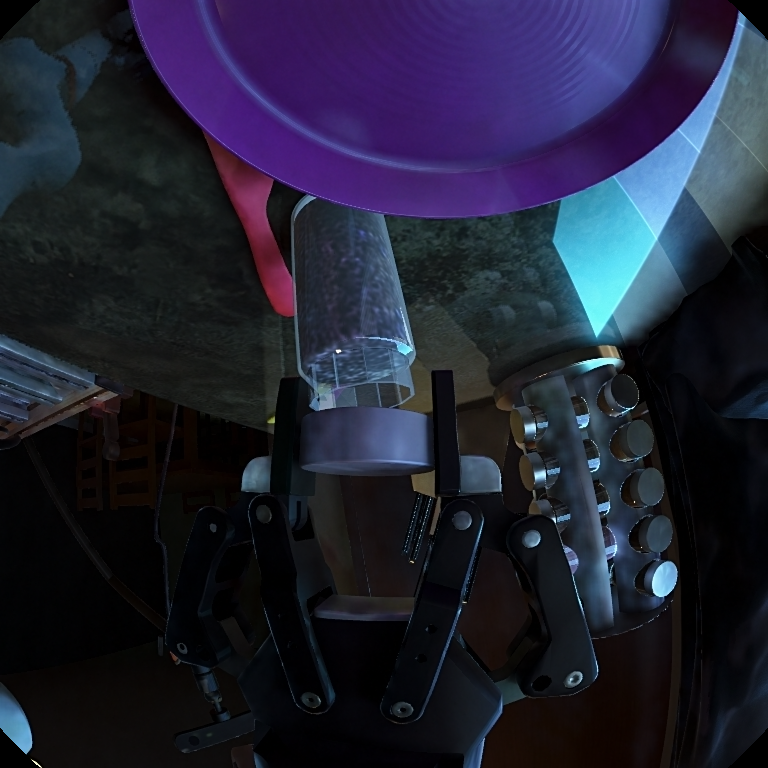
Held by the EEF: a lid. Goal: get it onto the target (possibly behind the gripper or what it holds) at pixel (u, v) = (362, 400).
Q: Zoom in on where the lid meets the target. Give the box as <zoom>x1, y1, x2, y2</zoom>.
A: <zoom>250, 290, 460, 500</zoom>
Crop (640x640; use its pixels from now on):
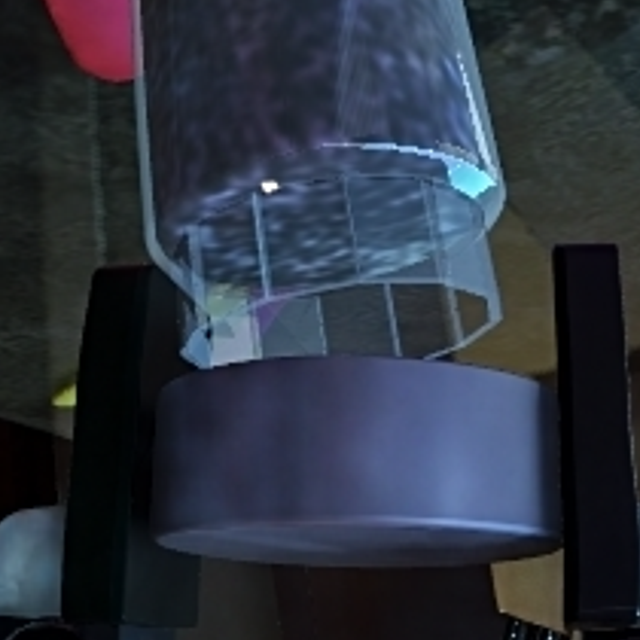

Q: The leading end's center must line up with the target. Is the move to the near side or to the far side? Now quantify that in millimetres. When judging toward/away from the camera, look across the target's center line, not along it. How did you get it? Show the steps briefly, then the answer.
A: Leading end at (361, 409), target at (343, 338)
Gap along the axis ≈ 9.6 mm
Pushed straight on, it lands at (347, 324)
Its miss has a component of 13.2 px to the near side
Scale that way ≈ 2.69 px/mm
Offset = 13.2 / 2.69 = 4.9 mm
Answer: 4.9 mm to the far side

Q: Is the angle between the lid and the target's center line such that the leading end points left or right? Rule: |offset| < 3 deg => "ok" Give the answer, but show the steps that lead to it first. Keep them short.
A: Leading end at (361, 409)
10 mm back along its center line: (359, 503)
If it were straight, that would be at (375, 502)
The difference has a component of 16.3 px left
At about 9.66 px/mm, that's 16.3 / 9.66 = 1.7 mm
Its back end leans asin(1.7 / 10) = 10° that way, so its leading end points right
Answer: right
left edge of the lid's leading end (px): (162, 405)
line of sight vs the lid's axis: 77 deg
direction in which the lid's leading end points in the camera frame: [0.01, -0.94, 0.34]
